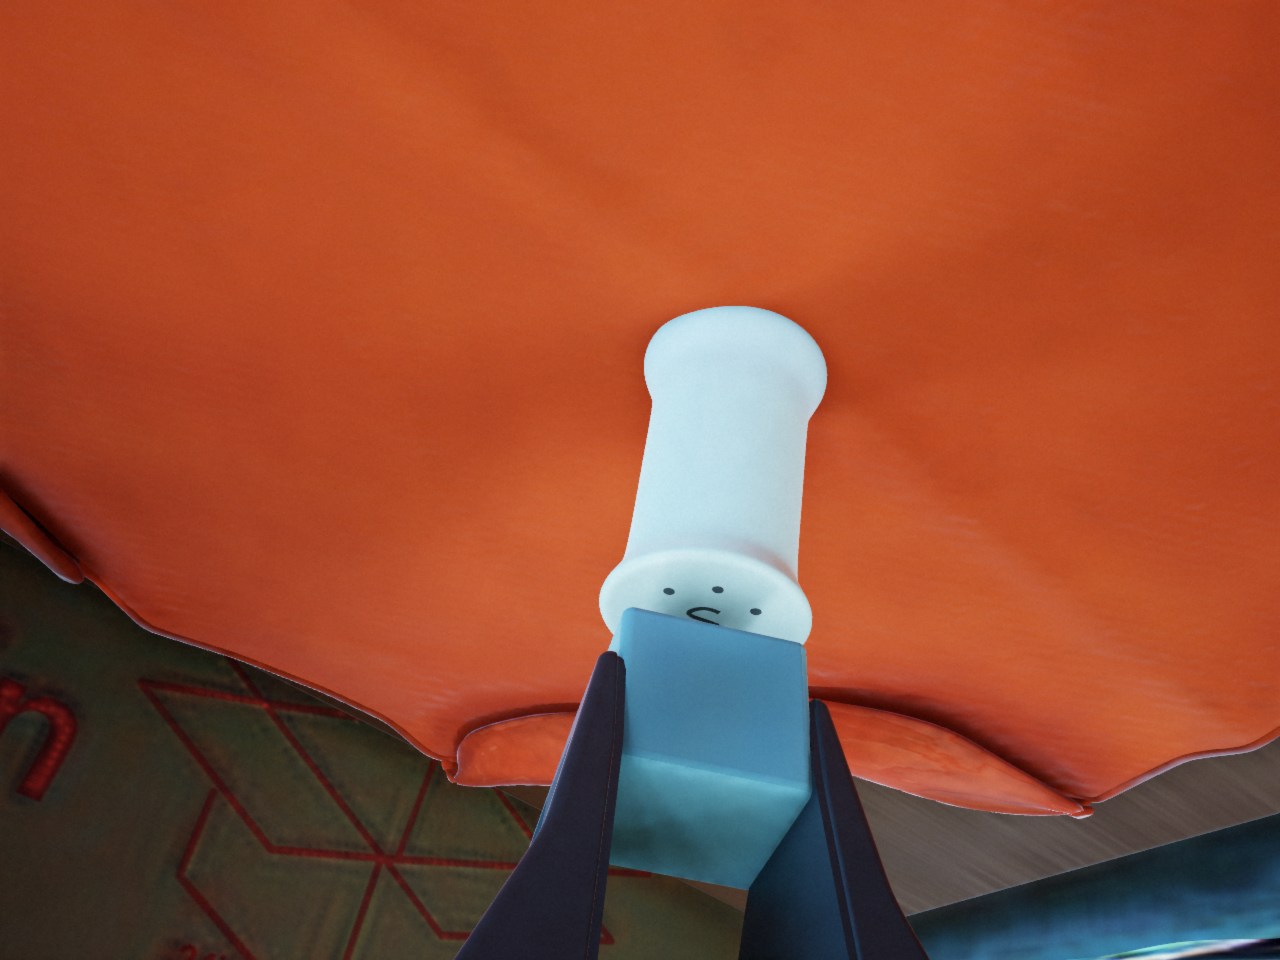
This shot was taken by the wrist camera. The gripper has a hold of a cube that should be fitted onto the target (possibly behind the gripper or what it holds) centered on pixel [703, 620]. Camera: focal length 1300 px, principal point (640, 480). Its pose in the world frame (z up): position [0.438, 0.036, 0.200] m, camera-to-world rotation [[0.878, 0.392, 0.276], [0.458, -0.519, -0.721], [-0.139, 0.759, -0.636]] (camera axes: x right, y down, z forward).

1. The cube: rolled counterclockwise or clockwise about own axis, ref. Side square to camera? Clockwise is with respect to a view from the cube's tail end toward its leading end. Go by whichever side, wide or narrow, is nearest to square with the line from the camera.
Clockwise

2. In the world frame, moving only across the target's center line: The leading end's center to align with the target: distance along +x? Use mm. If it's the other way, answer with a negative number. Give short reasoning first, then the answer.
Move right ≈ 0.6 mm, along [0.90, 0.43, 0.00]
Move to the far side ≈ 2.0 mm, along [0.43, -0.90, 0.00]
x: 0.6 × 0.9 + 2.0 × 0.43 = 1.4 mm
Final answer: 1.4

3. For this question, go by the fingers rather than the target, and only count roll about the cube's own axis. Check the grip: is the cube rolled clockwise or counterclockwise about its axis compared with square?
Counterclockwise

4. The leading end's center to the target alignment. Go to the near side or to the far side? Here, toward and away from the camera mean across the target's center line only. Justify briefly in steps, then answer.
Leading end at (691, 676), target at (703, 620)
Gap along the axis ≈ 10.2 mm
Pushed straight on, it lands at (700, 611)
Its miss has a component of 8.3 px to the near side
Scale that way ≈ 4.12 px/mm
Offset = 8.3 / 4.12 = 2.0 mm
Final answer: Far side

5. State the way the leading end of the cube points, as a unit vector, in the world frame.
[-0.02, -0.15, -0.99]

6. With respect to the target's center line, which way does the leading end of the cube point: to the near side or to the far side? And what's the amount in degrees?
7° to the far side

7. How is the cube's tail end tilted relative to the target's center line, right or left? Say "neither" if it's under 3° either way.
Right

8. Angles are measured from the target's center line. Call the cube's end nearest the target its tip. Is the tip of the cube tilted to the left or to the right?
The tip is tilted to the left.

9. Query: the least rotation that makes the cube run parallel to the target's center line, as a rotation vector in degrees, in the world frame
[9, -1, 0]

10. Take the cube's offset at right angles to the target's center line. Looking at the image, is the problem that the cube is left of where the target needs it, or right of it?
It's left of it.

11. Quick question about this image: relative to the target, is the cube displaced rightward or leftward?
It's displaced leftward.

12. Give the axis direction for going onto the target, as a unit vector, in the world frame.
[0.00, 0.00, -1.00]
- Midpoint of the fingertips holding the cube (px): (710, 709)
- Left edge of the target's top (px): (597, 605)
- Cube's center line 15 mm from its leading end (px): (688, 773)
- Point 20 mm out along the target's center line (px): (686, 751)
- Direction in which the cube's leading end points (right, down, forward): [0.05, -0.68, 0.73]
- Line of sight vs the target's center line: 56°
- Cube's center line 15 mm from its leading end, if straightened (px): (678, 780)
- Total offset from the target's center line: 2.1 mm
